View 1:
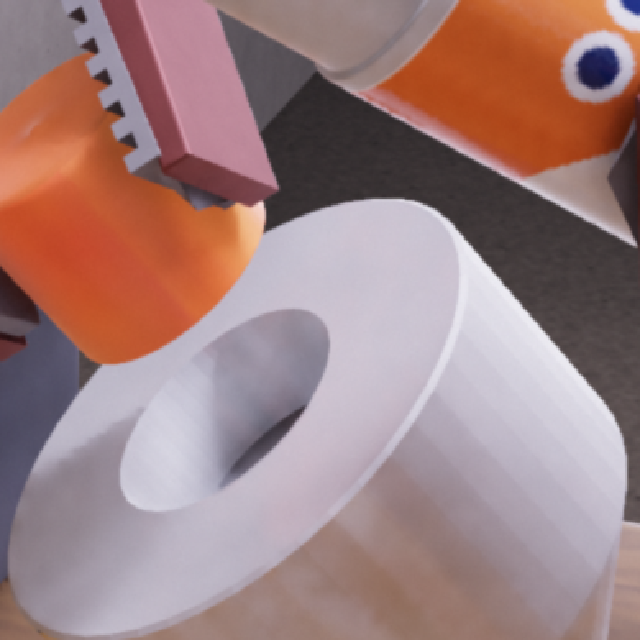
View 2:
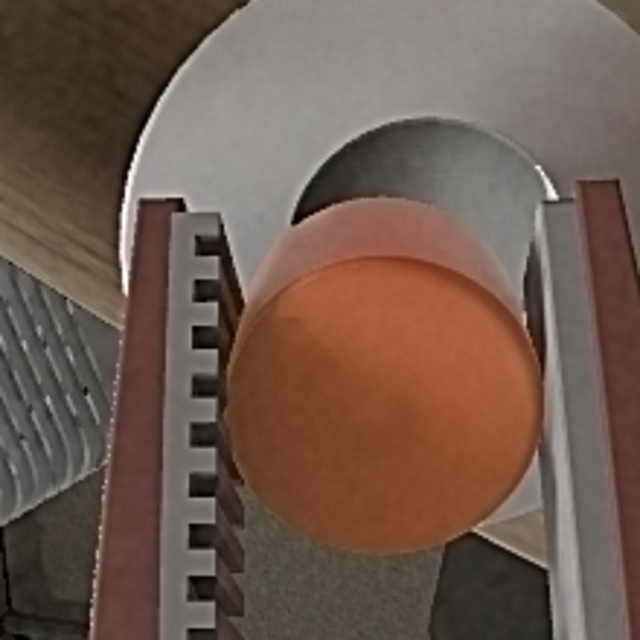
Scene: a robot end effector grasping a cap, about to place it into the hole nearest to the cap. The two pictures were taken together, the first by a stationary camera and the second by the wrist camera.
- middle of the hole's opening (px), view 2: (428, 256)
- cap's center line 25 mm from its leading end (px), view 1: (33, 128)
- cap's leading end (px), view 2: (381, 330)
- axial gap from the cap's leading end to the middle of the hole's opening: 17.1 mm
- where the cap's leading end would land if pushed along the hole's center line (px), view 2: (378, 283)

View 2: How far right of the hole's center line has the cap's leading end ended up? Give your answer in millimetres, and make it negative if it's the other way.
-6.0

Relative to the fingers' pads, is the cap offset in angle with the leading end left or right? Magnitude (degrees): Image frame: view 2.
0°

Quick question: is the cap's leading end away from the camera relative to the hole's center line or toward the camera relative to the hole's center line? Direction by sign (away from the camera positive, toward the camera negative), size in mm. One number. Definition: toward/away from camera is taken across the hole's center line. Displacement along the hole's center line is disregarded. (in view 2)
2.3

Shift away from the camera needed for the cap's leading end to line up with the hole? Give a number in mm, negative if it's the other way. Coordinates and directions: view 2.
-2.3
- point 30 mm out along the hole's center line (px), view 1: (60, 239)
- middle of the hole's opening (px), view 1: (222, 408)

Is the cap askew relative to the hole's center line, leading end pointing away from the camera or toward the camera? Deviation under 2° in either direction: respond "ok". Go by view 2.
ok

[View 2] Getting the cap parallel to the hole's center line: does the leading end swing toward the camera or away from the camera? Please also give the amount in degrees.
toward, 1°
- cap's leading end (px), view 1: (171, 275)
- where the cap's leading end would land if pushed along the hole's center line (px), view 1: (261, 371)
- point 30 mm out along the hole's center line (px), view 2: (447, 341)
